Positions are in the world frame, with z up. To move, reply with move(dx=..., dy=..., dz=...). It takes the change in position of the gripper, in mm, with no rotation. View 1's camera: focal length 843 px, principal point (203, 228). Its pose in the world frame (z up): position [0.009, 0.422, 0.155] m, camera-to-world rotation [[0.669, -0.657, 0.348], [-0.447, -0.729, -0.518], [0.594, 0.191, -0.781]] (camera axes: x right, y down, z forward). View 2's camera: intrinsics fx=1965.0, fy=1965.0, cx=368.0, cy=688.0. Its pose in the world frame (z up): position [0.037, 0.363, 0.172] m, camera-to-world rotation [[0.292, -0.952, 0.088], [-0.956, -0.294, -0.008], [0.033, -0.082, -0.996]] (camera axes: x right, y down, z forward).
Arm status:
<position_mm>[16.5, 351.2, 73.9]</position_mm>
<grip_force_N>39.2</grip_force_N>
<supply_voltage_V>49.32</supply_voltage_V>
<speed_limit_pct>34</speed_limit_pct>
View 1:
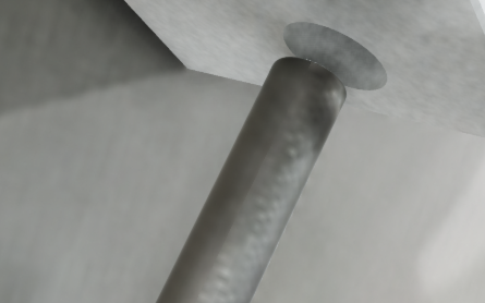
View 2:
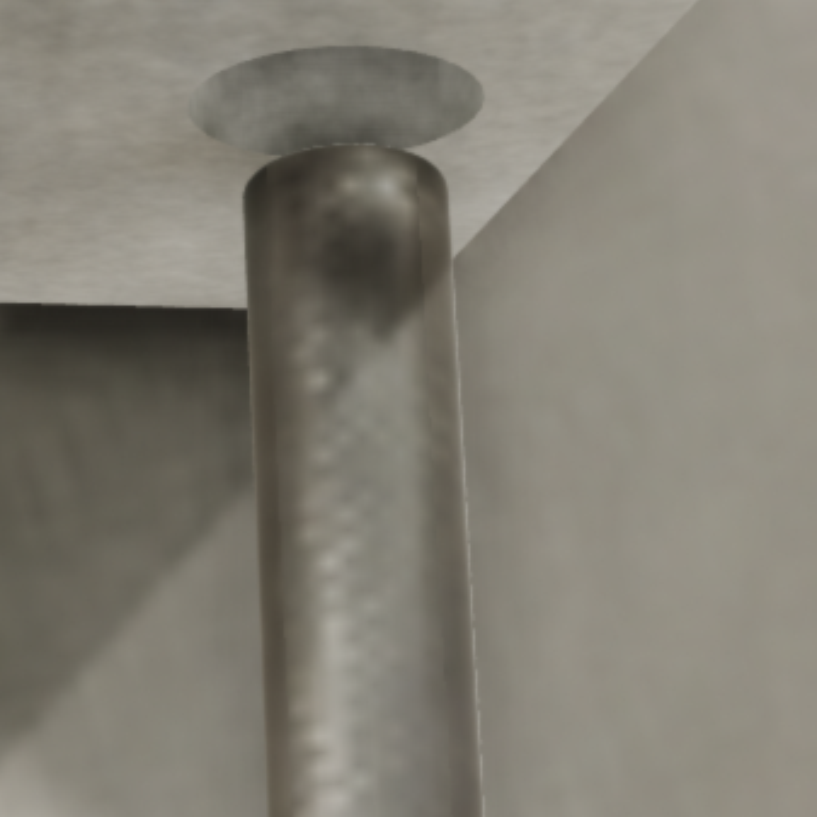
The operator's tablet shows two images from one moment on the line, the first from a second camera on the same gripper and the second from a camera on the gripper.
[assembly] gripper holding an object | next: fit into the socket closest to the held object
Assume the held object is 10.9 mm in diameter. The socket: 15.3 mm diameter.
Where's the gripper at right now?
[16.5, 351.2, 73.9]
